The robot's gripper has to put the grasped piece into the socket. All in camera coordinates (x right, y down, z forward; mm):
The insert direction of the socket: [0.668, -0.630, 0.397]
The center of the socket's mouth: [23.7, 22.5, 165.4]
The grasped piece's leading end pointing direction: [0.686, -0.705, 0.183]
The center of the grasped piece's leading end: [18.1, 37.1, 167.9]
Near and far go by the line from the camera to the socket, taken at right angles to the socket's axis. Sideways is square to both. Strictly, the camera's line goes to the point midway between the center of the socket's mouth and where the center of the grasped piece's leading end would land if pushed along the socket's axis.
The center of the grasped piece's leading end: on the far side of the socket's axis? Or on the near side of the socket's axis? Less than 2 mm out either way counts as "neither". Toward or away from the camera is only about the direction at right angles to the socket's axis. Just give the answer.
far side
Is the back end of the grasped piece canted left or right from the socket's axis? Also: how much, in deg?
1° left
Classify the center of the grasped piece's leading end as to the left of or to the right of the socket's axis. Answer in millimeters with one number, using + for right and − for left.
5
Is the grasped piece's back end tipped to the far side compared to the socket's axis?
yes
